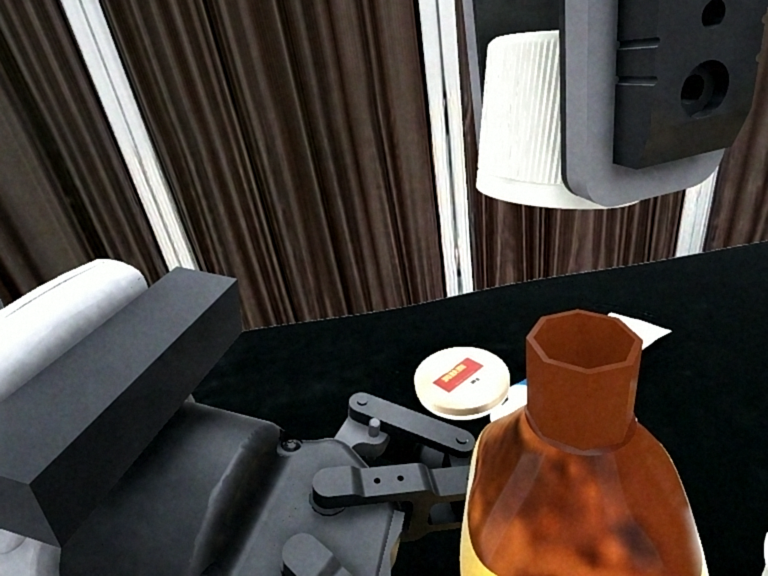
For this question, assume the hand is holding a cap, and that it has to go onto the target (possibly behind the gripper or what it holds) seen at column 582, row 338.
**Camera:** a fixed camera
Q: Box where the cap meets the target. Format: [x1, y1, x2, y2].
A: [310, 10, 690, 390]
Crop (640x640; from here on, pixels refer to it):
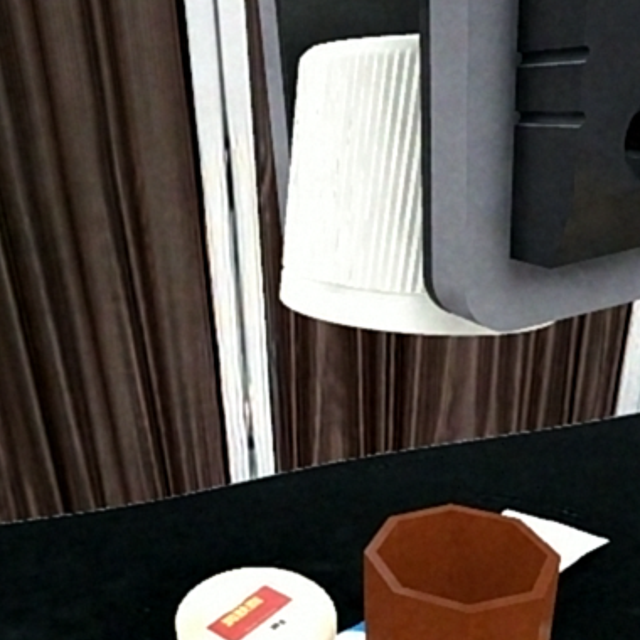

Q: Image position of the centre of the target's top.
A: (458,552)

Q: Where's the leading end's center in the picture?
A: (412,303)

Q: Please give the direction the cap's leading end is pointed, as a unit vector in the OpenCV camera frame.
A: [0.00, 0.91, 0.40]

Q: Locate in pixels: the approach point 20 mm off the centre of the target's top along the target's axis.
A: (467,413)

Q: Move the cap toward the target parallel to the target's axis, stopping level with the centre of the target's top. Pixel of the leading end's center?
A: (407,550)

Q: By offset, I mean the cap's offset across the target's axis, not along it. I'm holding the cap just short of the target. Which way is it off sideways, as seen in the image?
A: Left.

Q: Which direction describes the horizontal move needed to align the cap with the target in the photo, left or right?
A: Right

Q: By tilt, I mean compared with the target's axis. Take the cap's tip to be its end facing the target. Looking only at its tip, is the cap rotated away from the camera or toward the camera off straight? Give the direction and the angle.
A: Toward the camera, 7.7°

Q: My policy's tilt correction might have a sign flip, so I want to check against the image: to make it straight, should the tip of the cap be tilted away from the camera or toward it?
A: The tip should be tilted away from the camera.

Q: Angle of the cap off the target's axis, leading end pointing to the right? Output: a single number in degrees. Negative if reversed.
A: -6.6

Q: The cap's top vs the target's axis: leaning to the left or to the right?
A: Right
